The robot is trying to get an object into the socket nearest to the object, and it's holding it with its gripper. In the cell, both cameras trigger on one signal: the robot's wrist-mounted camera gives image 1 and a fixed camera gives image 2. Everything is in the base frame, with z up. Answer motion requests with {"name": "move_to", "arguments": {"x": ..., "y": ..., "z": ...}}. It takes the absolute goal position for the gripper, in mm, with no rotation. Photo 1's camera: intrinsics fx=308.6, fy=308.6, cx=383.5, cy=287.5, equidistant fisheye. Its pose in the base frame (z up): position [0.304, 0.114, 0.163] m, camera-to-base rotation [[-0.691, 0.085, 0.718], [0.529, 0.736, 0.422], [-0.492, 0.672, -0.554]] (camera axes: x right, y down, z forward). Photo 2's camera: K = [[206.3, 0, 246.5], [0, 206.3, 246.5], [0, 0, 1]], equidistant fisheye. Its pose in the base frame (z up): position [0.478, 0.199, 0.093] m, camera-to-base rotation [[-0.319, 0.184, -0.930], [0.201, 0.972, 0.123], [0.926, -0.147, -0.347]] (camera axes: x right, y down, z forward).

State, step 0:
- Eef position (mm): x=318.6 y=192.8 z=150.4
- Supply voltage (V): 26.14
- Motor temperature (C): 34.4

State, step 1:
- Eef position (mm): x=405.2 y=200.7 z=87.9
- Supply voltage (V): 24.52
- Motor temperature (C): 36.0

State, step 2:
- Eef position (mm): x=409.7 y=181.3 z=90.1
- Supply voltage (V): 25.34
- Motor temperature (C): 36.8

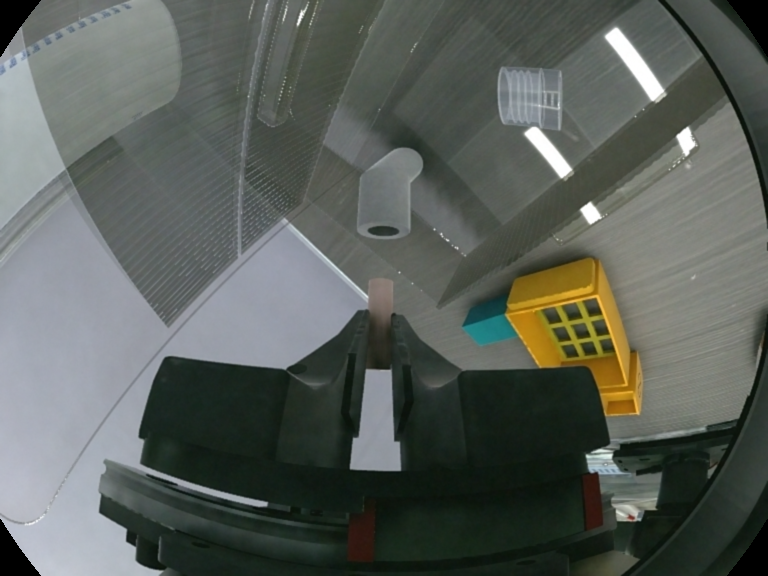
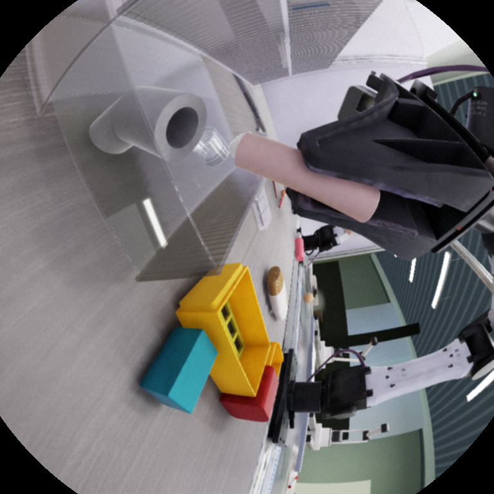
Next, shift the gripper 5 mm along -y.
{"name": "move_to", "arguments": {"x": 409.7, "y": 176.3, "z": 90.1}}

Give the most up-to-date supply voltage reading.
25.34 V
